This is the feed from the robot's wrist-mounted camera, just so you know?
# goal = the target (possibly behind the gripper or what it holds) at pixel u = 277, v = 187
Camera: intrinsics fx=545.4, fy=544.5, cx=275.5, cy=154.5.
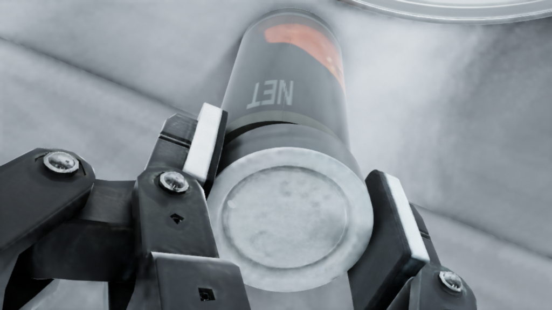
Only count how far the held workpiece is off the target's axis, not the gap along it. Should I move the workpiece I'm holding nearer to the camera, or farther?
I should move it farther.
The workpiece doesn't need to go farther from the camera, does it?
Yes, it does.
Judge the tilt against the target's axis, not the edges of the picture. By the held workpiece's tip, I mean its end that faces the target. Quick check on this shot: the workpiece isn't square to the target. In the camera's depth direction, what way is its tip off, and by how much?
Away from the camera, 5.0°
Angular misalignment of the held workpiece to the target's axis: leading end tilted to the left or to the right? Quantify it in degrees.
Left, 4.5°
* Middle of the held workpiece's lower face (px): (284, 196)
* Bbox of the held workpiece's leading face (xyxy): [204, 123, 364, 259]
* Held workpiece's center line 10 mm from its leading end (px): (285, 219)
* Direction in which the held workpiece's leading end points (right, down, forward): [-0.01, -0.48, 0.88]
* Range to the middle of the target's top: 14.4 cm
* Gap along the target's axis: 5.8 mm
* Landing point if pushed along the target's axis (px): (285, 182)
